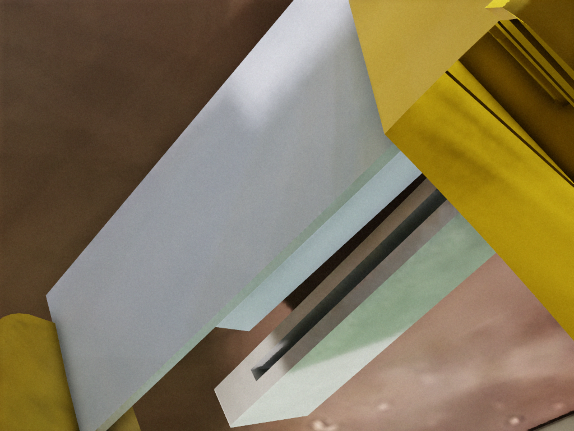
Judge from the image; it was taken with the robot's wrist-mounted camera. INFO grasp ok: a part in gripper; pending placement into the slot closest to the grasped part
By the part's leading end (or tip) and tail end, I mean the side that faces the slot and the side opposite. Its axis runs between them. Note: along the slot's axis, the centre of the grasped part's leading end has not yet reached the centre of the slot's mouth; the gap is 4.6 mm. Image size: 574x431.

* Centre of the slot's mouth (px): (358, 273)
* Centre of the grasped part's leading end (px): (362, 221)
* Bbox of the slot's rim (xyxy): [250, 138, 498, 381]
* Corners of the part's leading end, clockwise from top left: (245, 323), (504, 84), (511, 91), (249, 331)
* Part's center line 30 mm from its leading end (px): (214, 178)
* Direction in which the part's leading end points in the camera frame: [0.66, 0.18, 0.73]
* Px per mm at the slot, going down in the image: 6.4
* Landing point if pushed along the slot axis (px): (380, 224)
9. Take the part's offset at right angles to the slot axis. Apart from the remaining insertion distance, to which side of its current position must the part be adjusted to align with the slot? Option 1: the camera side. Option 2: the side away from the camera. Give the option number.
2
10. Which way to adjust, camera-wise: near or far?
Far.
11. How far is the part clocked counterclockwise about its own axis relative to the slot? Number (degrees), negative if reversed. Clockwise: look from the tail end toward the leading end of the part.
-1.2
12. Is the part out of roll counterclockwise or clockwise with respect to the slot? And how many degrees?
Clockwise, 1.2°
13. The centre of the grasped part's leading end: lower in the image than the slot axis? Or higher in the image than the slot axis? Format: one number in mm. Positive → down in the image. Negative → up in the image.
-8.0
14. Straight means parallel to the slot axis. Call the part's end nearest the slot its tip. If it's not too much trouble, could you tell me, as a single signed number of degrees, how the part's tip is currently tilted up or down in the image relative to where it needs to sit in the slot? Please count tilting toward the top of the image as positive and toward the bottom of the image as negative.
-3.9°
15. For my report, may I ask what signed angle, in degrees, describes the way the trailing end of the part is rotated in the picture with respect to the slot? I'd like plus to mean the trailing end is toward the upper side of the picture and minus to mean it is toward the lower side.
+3.9°
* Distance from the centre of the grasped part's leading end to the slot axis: 8.5 mm
